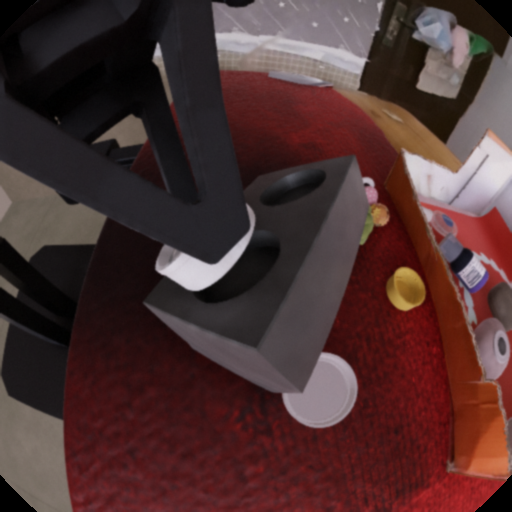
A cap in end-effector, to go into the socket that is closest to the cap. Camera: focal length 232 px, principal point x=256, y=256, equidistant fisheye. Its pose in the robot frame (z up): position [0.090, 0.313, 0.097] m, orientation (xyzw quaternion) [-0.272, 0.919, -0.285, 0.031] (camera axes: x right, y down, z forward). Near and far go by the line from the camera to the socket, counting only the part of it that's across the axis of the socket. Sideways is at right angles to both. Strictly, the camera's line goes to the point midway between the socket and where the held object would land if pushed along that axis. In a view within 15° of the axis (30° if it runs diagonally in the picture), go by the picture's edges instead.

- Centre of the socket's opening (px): x=233, y=262
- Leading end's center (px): x=220, y=249
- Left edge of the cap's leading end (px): x=189, y=286
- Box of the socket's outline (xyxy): [191, 230, 280, 302]
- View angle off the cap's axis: 69°
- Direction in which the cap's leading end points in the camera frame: [0.66, 0.57, 0.49]
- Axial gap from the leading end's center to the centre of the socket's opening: 6.2 mm
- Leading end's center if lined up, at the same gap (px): x=223, y=249
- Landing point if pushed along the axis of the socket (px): x=229, y=262

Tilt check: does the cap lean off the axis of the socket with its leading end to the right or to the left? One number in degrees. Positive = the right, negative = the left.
15

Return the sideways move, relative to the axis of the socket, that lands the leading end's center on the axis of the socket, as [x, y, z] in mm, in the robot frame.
[-1.2, -0.4, 1.0]

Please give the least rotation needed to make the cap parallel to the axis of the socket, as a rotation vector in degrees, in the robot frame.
[9, -10, -7]
